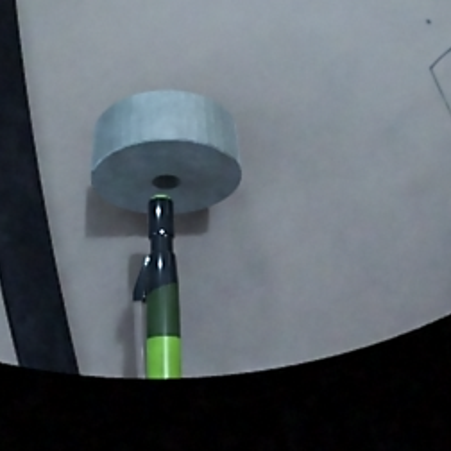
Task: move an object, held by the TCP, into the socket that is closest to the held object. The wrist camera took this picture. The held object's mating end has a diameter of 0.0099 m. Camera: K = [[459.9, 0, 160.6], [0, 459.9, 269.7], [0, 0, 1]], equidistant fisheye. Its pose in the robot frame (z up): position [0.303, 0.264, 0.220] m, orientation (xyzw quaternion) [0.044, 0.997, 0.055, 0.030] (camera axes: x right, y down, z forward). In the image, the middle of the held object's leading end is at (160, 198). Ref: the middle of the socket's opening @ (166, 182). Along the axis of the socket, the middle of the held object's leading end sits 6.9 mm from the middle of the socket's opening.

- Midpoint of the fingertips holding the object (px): (165, 427)
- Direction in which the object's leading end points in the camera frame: [-0.02, -0.95, 0.32]
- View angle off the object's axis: 62 deg
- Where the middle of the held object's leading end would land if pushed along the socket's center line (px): (160, 182)

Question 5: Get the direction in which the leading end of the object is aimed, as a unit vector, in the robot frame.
[-0.04, -0.90, -0.43]

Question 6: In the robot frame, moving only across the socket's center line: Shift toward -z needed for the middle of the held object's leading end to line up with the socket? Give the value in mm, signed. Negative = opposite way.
0

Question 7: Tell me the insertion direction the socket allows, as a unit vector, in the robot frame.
[-0.04, -0.91, -0.42]

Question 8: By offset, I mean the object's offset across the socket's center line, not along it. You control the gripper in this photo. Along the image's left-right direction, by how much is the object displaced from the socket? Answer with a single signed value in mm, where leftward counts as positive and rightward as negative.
+2 mm

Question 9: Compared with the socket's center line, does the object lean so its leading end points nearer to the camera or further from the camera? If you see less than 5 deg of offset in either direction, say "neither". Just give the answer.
neither

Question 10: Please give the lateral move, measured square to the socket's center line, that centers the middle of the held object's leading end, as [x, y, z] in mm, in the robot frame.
[-2.3, 0.2, -0.1]
